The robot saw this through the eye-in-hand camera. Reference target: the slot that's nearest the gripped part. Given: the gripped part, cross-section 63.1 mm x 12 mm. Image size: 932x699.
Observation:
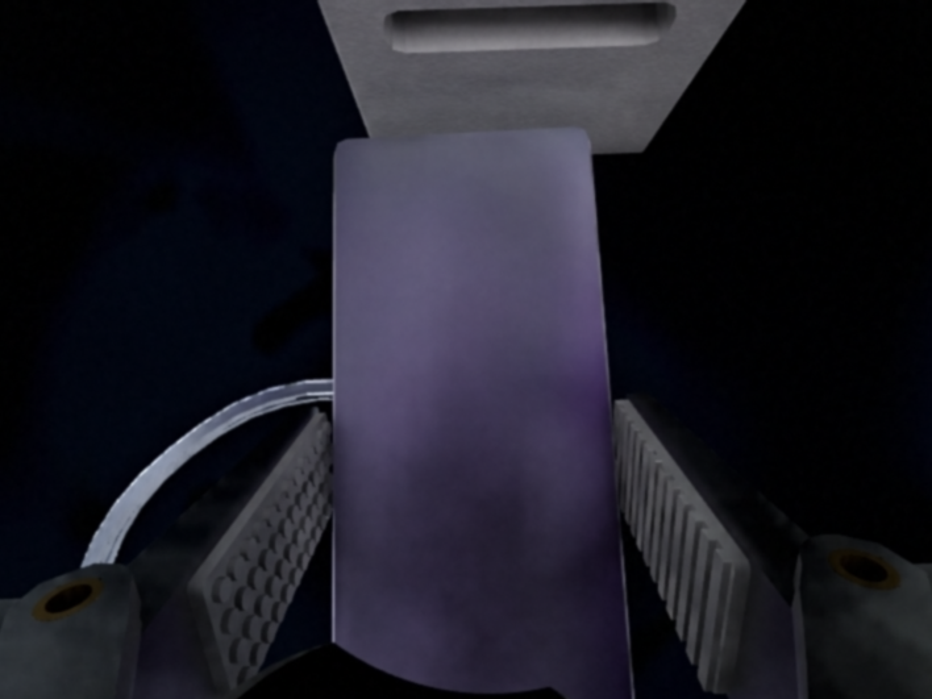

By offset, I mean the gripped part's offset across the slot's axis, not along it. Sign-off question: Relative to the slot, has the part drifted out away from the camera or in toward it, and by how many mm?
Out away from the camera, 15.0 mm

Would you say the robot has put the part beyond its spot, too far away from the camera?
Yes

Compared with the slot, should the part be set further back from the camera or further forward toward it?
Further forward

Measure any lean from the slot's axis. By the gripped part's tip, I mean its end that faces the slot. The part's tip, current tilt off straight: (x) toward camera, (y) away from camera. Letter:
y

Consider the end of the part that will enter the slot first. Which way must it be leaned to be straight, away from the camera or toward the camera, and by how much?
Toward the camera, 6°

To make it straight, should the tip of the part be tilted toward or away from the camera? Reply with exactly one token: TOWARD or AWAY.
TOWARD

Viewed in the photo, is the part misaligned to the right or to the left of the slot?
Left

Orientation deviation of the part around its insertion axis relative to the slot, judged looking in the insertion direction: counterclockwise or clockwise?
counterclockwise
